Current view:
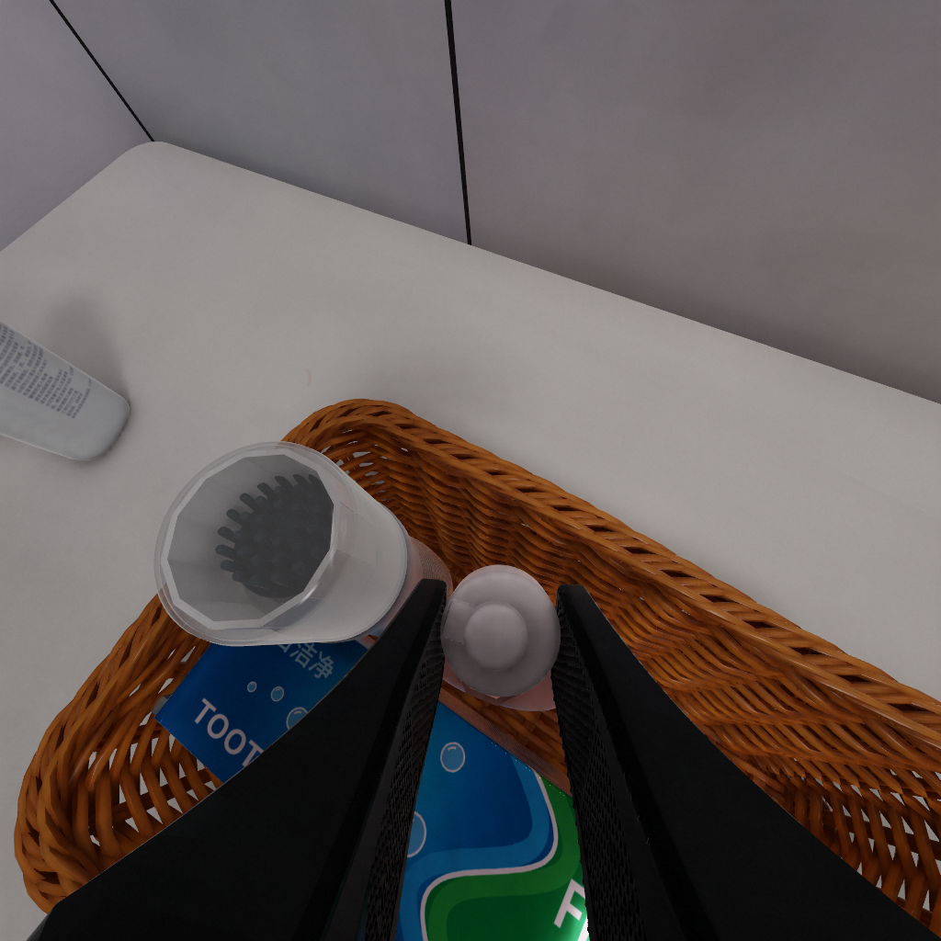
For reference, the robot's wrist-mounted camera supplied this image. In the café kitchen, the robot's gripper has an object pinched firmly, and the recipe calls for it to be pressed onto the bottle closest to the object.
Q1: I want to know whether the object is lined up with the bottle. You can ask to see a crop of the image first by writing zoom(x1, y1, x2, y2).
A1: zoom(380, 500, 650, 770)
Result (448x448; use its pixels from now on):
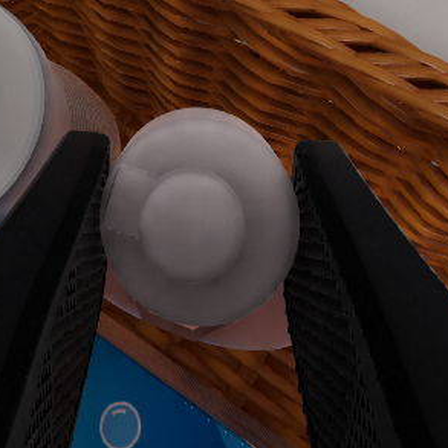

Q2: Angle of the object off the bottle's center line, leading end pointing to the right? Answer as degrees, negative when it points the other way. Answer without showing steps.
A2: -0.7

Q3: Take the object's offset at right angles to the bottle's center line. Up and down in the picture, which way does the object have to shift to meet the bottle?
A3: Down

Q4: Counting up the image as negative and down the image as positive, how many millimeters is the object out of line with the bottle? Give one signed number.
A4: -9.7 mm

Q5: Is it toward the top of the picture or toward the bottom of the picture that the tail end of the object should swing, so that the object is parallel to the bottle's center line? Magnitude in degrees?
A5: up, 14.2 degrees

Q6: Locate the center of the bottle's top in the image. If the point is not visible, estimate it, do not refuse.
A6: (188, 264)

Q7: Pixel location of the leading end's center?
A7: (198, 194)

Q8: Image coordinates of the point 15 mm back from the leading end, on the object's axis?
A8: (198, 223)

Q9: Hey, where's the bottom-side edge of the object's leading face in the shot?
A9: (200, 285)

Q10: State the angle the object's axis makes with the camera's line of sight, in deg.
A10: 13.0 degrees

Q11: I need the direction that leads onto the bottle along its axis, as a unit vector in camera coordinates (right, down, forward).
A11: [0.09, 0.37, 0.93]

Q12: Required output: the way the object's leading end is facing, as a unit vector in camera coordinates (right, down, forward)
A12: [0.07, 0.13, 0.99]

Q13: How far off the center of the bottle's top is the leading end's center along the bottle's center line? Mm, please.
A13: Unclear when looking along the axis: probably 0 to 8 mm. A side view would settle it.

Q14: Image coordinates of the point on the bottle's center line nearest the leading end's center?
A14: (187, 267)

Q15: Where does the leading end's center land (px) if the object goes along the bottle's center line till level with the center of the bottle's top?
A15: (198, 195)
